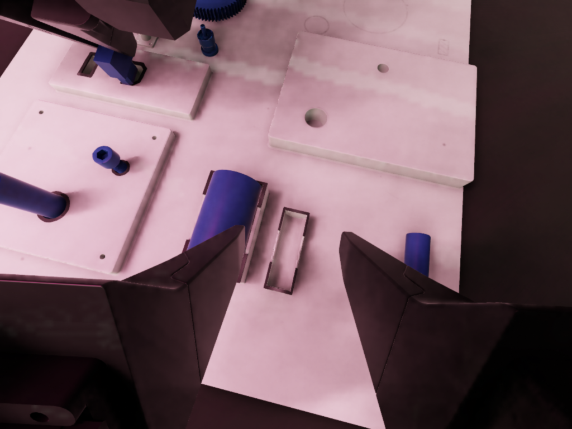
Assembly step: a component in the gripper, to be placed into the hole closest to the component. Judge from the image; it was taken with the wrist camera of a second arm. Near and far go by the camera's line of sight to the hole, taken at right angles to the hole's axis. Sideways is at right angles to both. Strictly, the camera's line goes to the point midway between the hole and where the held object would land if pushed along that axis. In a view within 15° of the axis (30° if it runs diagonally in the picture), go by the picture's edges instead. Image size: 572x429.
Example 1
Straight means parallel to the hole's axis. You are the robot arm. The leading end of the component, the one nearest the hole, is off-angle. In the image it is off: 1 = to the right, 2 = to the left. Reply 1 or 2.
1

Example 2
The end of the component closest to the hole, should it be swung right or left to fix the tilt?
It should be swung left.

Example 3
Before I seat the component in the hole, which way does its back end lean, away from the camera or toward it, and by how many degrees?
Toward the camera, by 4 degrees.

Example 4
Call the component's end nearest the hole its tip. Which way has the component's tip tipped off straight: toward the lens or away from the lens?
Away from the lens, by 4°.

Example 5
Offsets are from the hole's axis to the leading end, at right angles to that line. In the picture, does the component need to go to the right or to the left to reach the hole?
It needs to go to the right.

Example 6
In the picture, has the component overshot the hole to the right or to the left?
It has overshot to the left.

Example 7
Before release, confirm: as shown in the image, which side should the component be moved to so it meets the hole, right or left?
Right

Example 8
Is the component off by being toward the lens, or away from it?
Toward the lens, 2.8 mm.

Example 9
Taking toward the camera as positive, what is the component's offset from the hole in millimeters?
2.8 mm
